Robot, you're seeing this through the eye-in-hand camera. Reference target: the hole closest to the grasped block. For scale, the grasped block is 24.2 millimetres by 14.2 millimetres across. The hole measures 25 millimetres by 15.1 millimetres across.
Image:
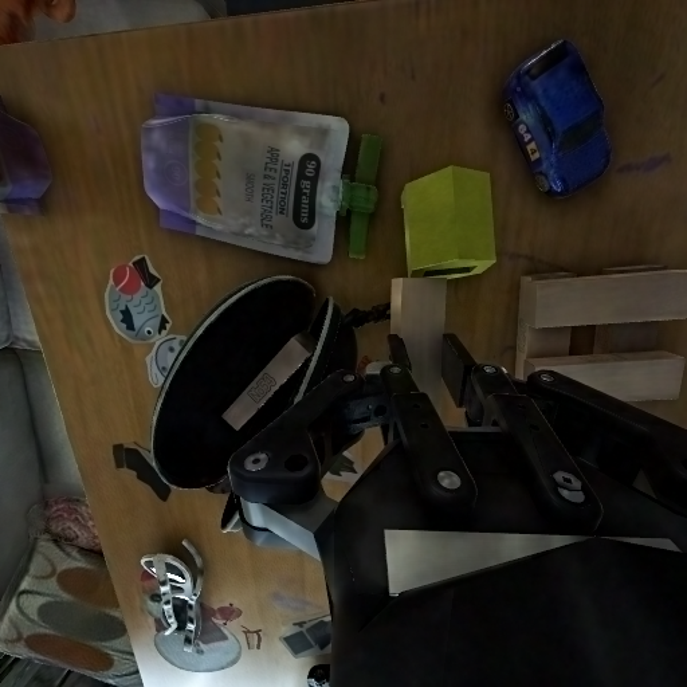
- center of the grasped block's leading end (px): (418, 278)
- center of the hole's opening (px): (448, 271)
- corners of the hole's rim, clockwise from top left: (425, 270), (477, 265), (469, 272), (422, 277)
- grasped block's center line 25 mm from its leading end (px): (416, 326)
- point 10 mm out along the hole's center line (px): (449, 290)
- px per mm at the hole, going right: 2.0
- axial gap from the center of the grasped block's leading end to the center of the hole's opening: 0.003 m
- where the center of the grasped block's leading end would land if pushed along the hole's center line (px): (418, 273)
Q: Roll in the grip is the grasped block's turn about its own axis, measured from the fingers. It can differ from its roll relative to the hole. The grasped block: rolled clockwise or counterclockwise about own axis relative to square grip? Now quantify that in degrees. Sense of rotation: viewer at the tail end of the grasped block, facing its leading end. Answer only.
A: 15° clockwise
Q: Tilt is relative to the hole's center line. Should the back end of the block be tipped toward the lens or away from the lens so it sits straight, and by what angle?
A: Toward the lens, 9°
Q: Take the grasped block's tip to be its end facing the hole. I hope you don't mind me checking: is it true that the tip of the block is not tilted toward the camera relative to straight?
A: No
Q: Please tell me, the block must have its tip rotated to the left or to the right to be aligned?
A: To the left.
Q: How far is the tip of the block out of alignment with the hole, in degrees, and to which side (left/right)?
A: 6 degrees, right
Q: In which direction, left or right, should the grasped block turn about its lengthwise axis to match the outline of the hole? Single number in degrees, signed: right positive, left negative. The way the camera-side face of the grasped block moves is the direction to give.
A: -20
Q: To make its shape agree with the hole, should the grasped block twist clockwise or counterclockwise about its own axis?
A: counterclockwise
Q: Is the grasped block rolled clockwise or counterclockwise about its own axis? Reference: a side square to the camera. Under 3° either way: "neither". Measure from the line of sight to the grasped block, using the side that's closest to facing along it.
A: clockwise
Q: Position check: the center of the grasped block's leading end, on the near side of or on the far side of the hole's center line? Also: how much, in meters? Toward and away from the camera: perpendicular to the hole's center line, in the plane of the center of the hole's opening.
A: Hard to tell from this view: somewhere between 0.010 m to the near side and 0.004 m to the far side. I'd look again from closer, or from another side.
